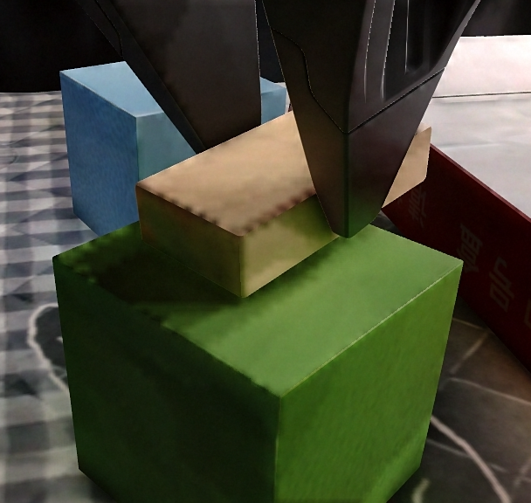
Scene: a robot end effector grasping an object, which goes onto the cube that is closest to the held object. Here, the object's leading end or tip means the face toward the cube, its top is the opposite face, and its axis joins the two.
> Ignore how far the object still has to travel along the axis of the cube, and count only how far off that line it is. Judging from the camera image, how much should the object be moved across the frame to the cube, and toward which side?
6 mm toward the left

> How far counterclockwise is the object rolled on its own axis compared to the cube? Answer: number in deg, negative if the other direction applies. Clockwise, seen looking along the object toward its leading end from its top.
-2

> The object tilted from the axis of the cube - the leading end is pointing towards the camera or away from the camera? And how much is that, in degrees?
away, 4°

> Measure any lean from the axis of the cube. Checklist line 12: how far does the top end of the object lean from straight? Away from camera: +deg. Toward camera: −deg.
-4°

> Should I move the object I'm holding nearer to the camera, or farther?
I should move it nearer.

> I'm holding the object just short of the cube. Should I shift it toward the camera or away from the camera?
I should shift it toward the camera.
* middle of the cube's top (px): [260, 257]
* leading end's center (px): [291, 209]
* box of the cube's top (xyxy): [49, 172, 466, 399]
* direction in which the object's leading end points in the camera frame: [0.03, 0.83, 0.56]
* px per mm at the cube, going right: 4.9
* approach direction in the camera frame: [-0.03, 0.87, 0.50]
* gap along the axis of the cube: 4 mm
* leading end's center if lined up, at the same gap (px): [261, 238]
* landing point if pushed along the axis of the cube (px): [290, 227]
